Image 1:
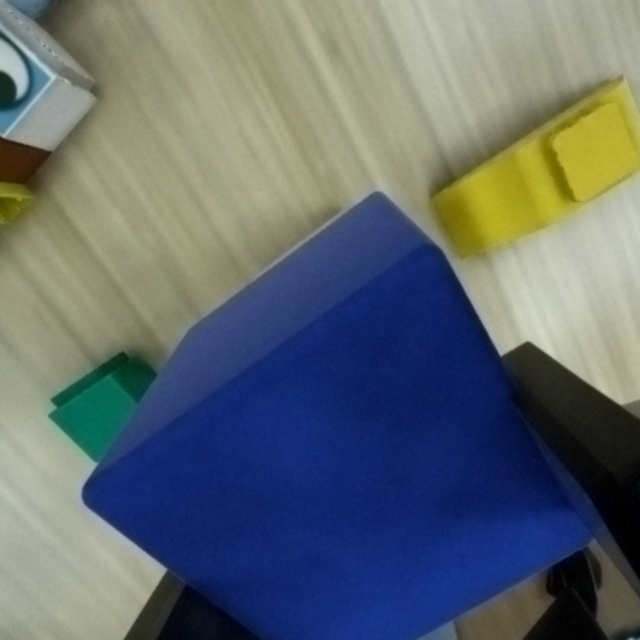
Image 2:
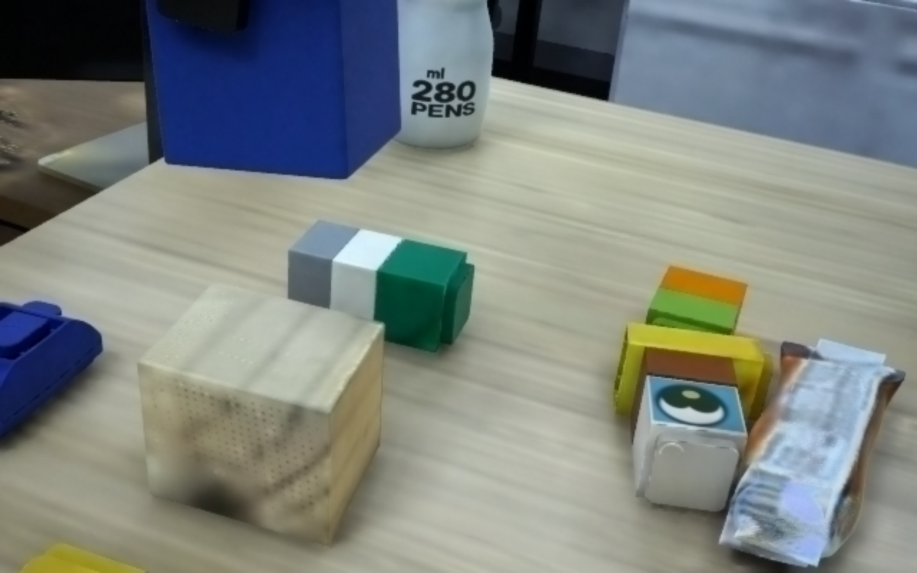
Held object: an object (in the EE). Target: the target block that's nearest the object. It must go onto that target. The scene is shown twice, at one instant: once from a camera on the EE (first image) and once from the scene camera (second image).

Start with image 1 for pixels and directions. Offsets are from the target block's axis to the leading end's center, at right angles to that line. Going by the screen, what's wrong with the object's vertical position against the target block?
It's high

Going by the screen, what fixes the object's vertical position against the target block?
Bring it lower

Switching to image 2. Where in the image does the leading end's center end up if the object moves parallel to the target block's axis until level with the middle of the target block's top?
(285, 346)

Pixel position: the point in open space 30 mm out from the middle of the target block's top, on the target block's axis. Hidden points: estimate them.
(267, 255)

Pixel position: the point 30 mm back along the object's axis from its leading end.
(282, 40)

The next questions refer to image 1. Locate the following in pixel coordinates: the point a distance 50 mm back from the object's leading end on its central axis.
(369, 509)

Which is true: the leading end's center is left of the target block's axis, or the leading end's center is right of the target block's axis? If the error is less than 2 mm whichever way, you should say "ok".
Left

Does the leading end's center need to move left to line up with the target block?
No

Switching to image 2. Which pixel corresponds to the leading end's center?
(289, 149)

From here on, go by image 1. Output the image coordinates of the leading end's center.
(347, 355)

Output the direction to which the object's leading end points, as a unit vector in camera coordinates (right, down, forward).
[-0.13, -0.43, 0.90]

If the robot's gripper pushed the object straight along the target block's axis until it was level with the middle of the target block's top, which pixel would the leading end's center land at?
(338, 305)

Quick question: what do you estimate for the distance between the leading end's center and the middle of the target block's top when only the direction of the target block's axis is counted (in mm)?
65.4 mm

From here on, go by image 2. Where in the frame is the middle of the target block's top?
(267, 340)

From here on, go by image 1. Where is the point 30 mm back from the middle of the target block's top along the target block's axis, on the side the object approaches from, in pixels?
(351, 342)

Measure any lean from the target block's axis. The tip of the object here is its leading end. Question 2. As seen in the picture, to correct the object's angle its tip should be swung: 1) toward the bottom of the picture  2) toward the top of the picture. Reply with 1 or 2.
1

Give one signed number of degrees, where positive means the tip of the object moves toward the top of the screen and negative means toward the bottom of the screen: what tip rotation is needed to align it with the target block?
-8

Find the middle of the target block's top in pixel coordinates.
(346, 321)

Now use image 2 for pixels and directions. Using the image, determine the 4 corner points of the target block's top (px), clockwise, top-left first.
(127, 359), (215, 279), (394, 323), (329, 412)

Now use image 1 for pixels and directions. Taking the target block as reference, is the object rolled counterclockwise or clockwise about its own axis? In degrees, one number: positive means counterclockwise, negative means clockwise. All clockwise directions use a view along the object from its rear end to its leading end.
0

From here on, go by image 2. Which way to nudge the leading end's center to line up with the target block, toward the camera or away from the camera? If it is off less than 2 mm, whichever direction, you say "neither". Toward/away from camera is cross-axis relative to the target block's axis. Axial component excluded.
Away

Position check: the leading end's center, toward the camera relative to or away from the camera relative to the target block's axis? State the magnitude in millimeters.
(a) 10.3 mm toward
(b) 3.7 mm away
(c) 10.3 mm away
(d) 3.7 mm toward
d

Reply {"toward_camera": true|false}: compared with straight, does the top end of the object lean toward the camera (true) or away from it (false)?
{"toward_camera": false}

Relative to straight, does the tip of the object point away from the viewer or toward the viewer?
toward
